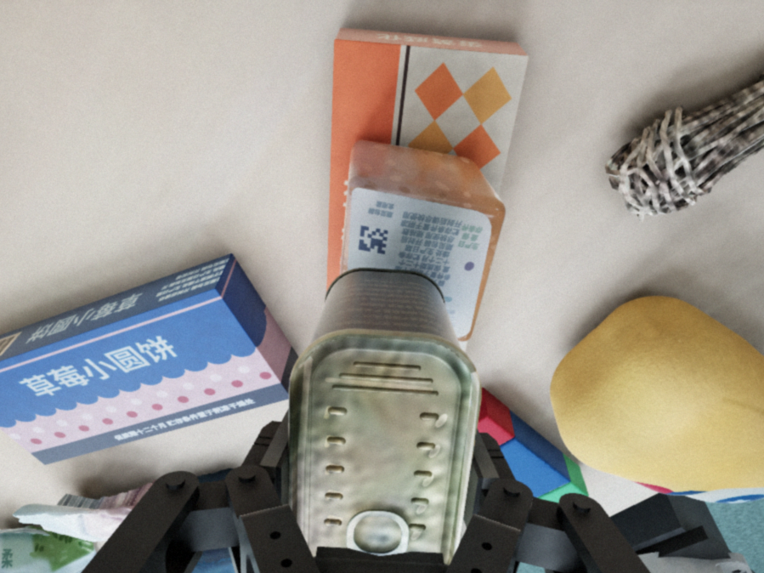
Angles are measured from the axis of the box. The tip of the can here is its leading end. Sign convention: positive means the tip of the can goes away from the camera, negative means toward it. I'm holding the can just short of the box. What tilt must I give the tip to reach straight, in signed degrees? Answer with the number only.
-17
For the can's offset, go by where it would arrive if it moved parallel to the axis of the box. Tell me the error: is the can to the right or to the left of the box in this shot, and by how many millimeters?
To the left, 11 millimeters
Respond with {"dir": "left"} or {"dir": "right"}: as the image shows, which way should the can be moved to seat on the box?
{"dir": "right"}
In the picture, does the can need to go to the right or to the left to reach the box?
It needs to go to the right.
